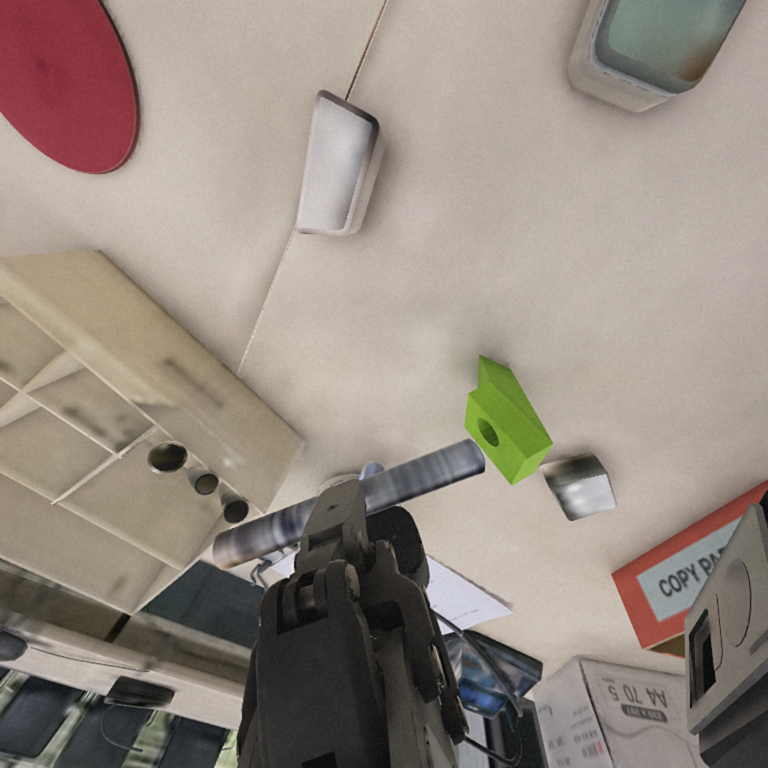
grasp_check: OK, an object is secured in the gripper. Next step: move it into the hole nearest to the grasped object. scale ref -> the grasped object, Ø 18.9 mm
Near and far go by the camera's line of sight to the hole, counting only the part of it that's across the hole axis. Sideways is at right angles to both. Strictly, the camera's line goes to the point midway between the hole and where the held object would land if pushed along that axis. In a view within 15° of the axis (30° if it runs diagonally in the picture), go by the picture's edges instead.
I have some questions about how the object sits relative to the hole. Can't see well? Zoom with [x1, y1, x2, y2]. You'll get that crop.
[330, 310, 610, 590]
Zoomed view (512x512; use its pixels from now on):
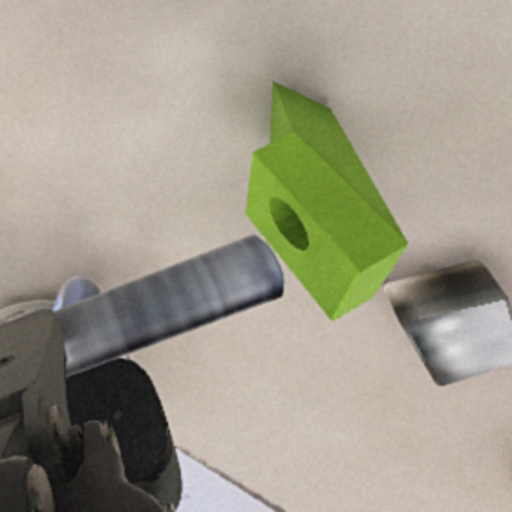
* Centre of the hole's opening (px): (288, 223)
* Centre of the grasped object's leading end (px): (272, 262)
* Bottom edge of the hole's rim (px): (305, 250)
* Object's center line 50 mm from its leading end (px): (111, 323)
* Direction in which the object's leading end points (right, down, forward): [0.94, -0.34, 0.04]
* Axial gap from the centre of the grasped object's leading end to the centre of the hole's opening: 17.4 mm
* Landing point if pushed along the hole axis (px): (321, 235)
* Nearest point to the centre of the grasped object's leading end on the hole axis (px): (243, 247)
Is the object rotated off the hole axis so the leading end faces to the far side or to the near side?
Near side
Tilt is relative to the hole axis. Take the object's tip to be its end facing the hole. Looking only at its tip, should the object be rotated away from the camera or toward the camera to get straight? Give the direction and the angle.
Away from the camera, 4°
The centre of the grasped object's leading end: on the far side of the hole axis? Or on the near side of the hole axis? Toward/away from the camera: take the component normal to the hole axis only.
Near side
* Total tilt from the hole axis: 9°
